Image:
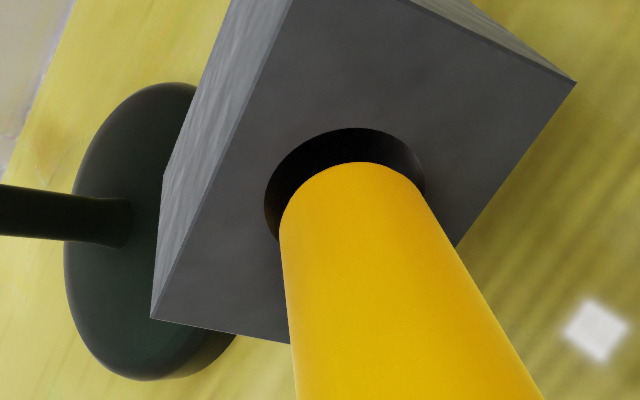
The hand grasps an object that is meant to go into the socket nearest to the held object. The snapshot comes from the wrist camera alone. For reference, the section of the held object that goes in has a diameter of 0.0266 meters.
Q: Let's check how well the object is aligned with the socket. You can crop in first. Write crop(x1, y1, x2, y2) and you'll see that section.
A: crop(110, 30, 480, 400)
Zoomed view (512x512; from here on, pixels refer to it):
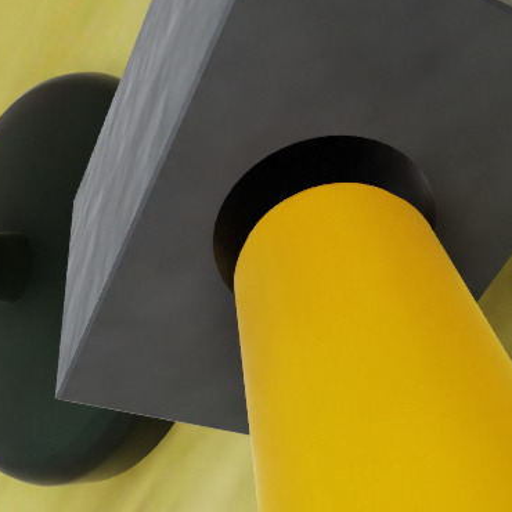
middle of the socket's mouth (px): [326, 236]
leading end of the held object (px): [332, 260]
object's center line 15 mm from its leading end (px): [360, 344]
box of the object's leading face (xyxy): [236, 177, 426, 334]
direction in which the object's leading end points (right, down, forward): [-0.15, -0.56, 0.81]
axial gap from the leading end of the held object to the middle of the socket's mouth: 1.7 mm
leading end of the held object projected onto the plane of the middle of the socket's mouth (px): [329, 252]
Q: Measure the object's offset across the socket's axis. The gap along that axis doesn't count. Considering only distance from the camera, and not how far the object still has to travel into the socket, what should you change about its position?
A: Move it closer to the camera
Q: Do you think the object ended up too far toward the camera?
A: No
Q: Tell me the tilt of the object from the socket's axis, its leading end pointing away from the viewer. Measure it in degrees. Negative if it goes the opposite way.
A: 1
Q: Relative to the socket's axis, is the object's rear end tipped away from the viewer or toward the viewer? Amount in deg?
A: 1 degree toward
